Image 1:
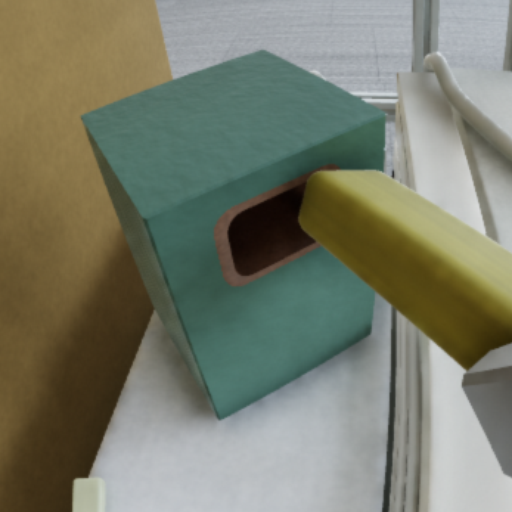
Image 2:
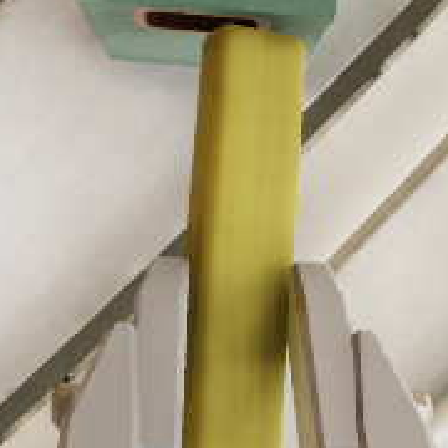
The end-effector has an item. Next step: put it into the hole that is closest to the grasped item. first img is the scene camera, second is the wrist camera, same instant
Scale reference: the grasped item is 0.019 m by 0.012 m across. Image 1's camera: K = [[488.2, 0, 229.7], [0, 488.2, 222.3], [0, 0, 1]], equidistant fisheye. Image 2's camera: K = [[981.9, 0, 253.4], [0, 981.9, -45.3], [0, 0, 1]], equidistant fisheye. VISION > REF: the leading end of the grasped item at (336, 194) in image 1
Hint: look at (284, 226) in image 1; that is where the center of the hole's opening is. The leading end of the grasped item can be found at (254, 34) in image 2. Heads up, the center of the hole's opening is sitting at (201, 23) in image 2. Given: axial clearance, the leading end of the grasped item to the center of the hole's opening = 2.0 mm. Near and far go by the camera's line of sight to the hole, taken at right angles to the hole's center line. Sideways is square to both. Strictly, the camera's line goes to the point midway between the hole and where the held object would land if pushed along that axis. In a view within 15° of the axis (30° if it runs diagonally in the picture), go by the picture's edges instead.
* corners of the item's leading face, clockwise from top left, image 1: (304, 167), (377, 167), (362, 218), (291, 224)
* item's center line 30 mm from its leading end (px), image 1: (454, 279)
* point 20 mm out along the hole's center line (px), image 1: (350, 291)
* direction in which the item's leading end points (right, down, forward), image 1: [-0.45, -0.46, 0.77]
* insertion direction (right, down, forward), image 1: [-0.46, -0.52, 0.72]
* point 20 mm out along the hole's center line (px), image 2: (192, 122)
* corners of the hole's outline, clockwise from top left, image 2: (141, 10), (260, 20), (256, 36), (146, 26)
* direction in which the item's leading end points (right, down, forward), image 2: [0.07, -0.93, 0.36]
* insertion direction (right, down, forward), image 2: [0.08, -0.96, 0.28]
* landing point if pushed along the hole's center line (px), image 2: (255, 24)
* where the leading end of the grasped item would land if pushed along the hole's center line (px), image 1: (330, 189)

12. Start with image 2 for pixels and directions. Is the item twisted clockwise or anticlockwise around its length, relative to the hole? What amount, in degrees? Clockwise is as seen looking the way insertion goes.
clockwise, 23 degrees

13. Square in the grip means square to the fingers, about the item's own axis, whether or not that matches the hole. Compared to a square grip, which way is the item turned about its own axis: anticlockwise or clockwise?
clockwise

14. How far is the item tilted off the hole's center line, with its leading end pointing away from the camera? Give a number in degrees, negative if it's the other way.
5

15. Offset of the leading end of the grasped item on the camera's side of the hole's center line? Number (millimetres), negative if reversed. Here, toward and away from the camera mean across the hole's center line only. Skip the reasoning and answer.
4

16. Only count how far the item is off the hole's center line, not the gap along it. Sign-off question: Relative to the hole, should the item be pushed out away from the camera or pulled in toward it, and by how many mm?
Out away from the camera, 4 mm

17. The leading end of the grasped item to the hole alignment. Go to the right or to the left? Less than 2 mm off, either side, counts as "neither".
left

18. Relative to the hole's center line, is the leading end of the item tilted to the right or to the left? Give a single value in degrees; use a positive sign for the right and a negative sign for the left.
0

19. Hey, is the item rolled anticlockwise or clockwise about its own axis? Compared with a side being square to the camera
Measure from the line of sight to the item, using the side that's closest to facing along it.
clockwise

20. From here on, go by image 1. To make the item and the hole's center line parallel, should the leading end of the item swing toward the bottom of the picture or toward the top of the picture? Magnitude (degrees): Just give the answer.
up, 3 degrees

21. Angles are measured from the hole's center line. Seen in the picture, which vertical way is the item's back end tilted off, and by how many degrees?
Up, 3°

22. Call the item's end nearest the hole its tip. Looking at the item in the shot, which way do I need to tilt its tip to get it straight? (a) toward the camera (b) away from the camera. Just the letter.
a
